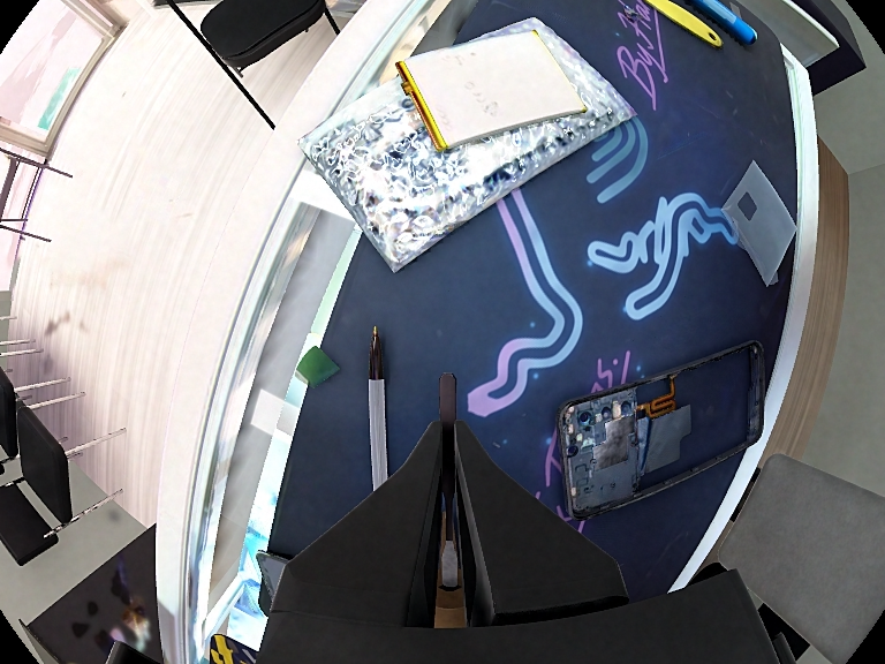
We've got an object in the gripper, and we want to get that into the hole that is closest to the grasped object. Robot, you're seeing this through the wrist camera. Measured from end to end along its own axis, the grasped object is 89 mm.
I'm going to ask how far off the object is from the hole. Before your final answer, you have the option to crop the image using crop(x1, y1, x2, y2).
crop(400, 520, 520, 640)
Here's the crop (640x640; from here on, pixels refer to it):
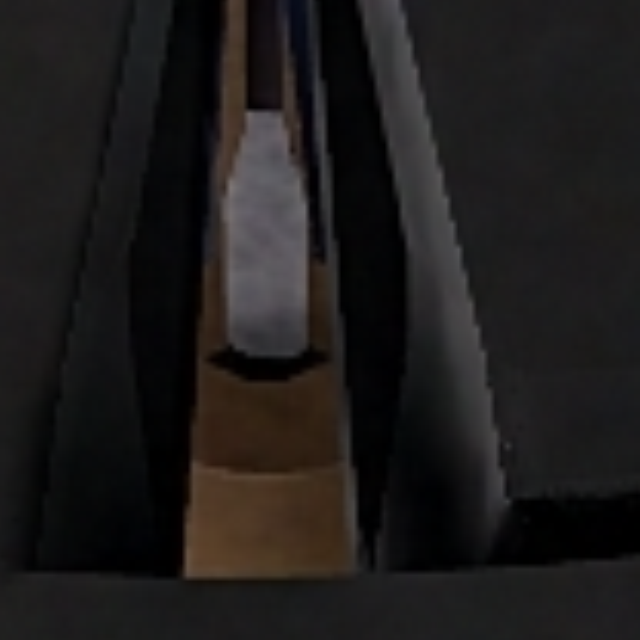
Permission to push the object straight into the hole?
Yes. It's lined up and straight, so slide it straight in.
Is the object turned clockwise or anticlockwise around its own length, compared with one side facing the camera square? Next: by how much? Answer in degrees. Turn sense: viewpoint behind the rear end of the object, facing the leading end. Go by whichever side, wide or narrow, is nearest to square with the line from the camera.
Unclear from this view: probably between 24 degrees clockwise and 4 degrees anticlockwise. I'd look again from closer, or from another side.
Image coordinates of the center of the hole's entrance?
(267, 358)
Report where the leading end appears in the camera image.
(266, 355)
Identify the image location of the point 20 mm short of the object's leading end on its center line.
(265, 163)
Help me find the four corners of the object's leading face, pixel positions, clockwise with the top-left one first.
(228, 349), (306, 358), (305, 361), (227, 353)
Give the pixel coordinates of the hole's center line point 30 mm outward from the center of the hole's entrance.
(269, 55)
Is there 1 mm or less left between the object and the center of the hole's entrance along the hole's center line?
Yes
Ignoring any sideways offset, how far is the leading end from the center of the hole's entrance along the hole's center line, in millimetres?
0 mm
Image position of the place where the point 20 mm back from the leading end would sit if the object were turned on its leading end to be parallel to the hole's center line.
(267, 162)
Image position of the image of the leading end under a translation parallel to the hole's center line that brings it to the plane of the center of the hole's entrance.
(266, 356)
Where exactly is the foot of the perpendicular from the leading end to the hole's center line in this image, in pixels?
(267, 357)
